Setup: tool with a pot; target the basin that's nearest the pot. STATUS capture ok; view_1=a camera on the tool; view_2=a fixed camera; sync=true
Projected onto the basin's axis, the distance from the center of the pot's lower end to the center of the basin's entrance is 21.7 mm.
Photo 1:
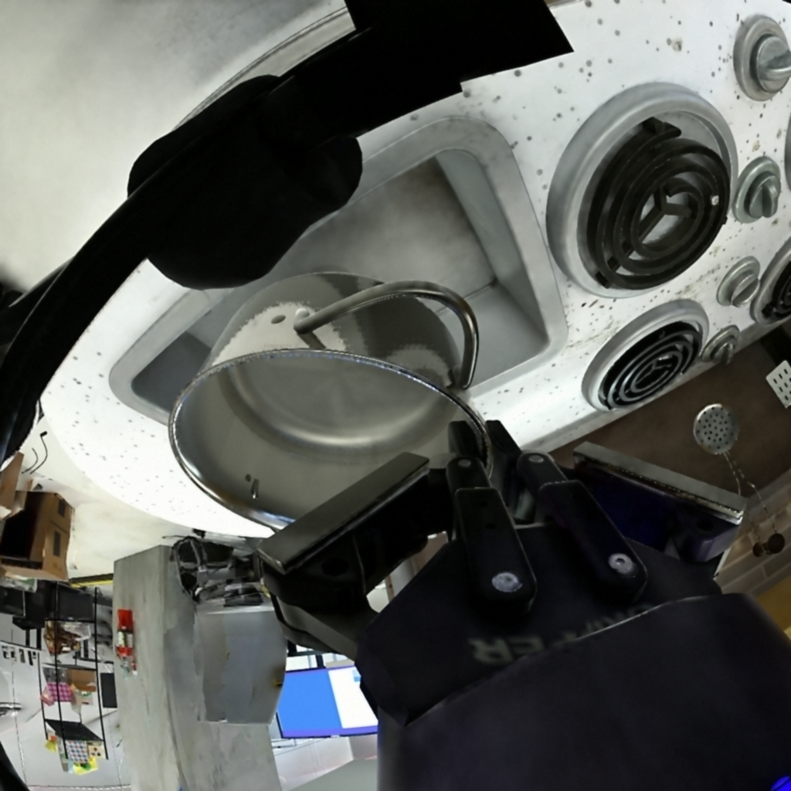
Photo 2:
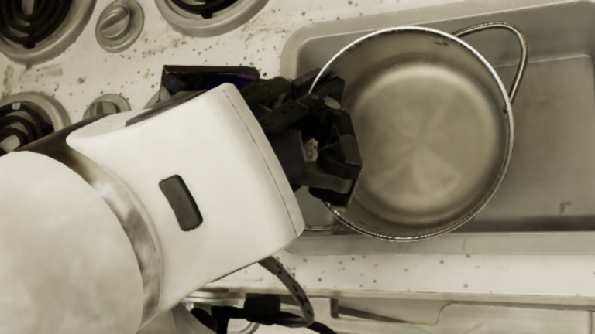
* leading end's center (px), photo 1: (340, 369)
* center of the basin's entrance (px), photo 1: (344, 364)
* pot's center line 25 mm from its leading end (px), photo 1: (335, 407)
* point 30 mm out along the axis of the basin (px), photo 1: (351, 407)
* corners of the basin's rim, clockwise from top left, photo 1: (121, 389), (470, 137), (552, 348), (291, 473)
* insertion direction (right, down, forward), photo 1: [-0.20, -0.79, 0.58]
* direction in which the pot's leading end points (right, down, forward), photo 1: [0.00, -0.72, 0.69]
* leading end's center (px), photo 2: (417, 142)
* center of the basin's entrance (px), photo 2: (437, 123)
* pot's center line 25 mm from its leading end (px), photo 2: (411, 139)
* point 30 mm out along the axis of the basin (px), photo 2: (426, 109)
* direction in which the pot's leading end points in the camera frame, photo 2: [0.32, 0.05, 0.95]
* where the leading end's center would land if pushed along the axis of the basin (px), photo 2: (425, 151)
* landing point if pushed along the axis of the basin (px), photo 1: (336, 339)
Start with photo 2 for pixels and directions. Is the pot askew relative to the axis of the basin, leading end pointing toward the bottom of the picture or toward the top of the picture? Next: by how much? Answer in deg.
12° up
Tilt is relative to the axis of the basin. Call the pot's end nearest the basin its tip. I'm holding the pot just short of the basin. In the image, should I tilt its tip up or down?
Down
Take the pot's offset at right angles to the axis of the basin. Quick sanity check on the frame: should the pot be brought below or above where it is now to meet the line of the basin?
Above
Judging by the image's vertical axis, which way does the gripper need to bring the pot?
Up
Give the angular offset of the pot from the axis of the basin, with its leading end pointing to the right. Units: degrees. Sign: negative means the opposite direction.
-5
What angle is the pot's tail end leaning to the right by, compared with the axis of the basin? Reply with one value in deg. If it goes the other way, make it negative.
5
